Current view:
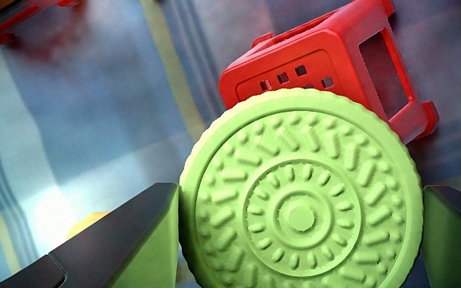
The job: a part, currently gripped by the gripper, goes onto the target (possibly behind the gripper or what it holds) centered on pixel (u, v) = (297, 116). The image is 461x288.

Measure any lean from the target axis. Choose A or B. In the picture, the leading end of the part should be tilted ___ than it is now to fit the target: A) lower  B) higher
B
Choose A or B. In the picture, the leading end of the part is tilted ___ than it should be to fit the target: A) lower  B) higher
A
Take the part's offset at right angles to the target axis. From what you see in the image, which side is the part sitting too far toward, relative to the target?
The right
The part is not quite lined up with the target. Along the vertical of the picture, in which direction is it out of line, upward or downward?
Downward
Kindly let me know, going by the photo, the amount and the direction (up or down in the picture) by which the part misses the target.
Down, 15 mm
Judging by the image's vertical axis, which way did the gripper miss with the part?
Down
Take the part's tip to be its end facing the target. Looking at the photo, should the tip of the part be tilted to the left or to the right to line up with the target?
To the right.
